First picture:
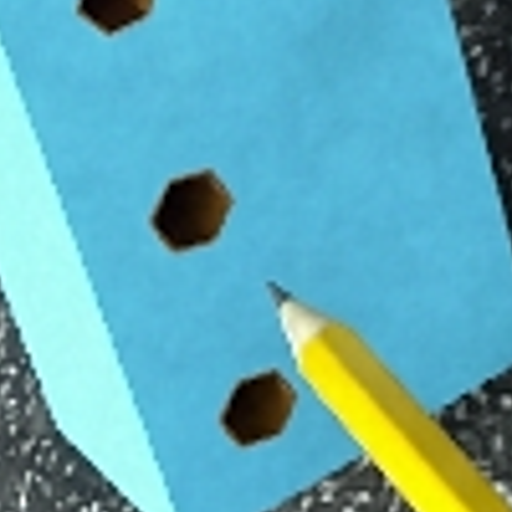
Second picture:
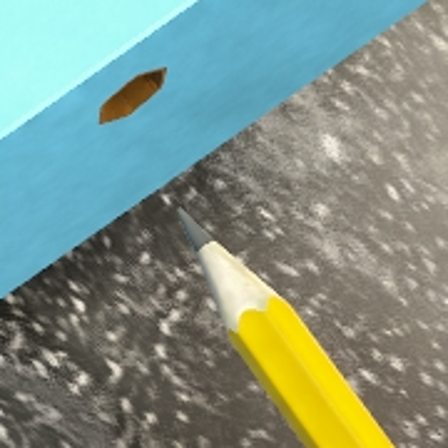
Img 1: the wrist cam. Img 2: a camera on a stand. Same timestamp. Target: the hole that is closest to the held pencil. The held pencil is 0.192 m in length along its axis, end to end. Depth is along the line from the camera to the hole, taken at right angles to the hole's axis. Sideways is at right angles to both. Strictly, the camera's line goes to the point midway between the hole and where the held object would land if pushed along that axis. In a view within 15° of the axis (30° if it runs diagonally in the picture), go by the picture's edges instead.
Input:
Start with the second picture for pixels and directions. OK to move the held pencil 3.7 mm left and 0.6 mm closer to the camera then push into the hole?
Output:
Not yet. That move goes the wrong way. Tilt the held pencil's tail end 6 deg farther from the camera, pivoting on its leading end. Shift the held pencil 3.7 mm right and 0.6 mm closer to the camera. Then guide it straight in.
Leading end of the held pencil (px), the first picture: (269,283)
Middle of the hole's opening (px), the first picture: (191,211)
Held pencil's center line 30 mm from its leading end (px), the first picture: (397,432)
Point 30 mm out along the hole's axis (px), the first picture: (334,326)
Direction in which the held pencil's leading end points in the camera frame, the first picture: [-0.52, -0.44, 0.73]
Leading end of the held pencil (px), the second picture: (178,208)
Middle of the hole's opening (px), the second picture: (132,96)
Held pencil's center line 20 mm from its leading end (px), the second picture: (284,357)
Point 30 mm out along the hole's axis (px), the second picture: (301,310)
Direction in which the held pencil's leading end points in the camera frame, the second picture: [-0.43, -0.73, 0.53]
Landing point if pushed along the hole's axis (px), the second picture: (107,117)
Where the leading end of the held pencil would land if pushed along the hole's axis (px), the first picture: (208,234)
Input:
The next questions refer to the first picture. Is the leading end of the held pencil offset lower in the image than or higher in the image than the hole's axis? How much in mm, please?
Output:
Lower, 0.8 mm
